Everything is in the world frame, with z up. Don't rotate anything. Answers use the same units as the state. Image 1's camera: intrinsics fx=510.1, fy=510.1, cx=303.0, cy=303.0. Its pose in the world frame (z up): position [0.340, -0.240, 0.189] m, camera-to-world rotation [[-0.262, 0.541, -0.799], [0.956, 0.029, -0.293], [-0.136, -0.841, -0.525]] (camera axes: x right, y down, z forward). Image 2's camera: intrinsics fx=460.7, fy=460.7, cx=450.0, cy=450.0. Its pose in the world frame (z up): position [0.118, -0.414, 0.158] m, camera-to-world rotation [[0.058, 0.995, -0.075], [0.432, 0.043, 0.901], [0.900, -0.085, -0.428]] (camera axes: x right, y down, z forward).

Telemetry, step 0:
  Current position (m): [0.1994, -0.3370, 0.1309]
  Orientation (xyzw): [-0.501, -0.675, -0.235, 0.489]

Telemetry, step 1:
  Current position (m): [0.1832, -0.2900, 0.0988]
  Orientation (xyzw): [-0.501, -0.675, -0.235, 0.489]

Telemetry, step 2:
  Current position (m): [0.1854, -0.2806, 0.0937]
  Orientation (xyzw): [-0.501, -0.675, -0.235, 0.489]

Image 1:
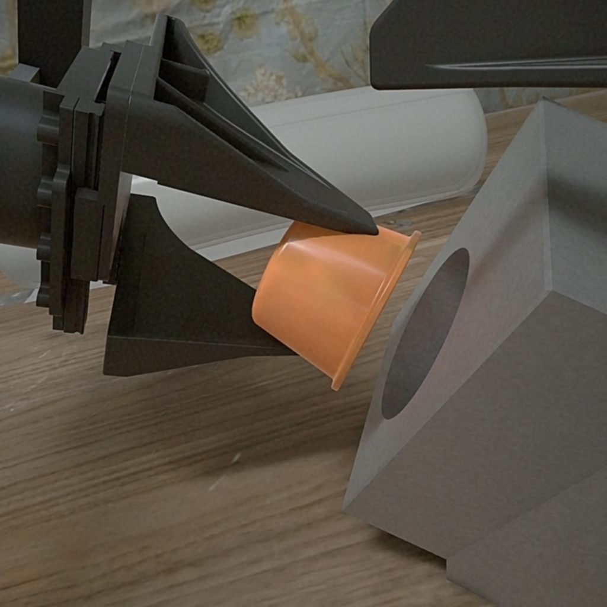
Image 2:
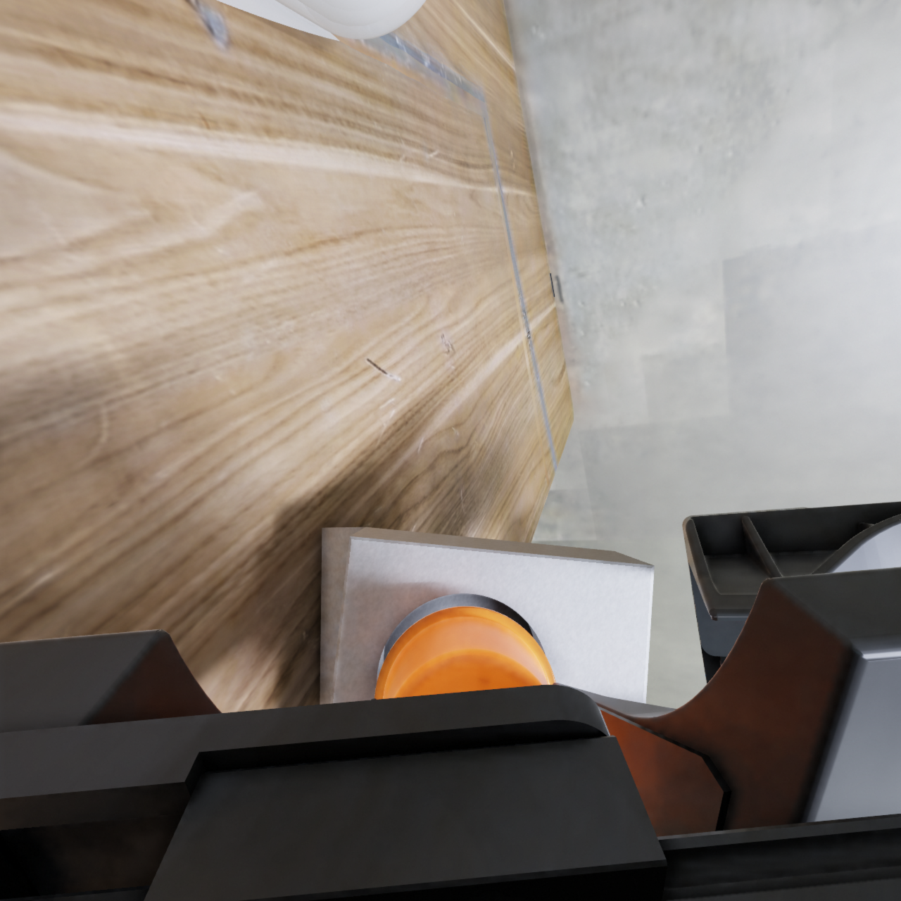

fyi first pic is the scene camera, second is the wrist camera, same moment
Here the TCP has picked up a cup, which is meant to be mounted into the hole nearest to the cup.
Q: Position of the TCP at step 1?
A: [0.1832, -0.2900, 0.0988]

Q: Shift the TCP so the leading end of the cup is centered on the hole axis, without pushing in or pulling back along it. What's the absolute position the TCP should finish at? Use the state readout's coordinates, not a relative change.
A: [0.1857, -0.2806, 0.0937]
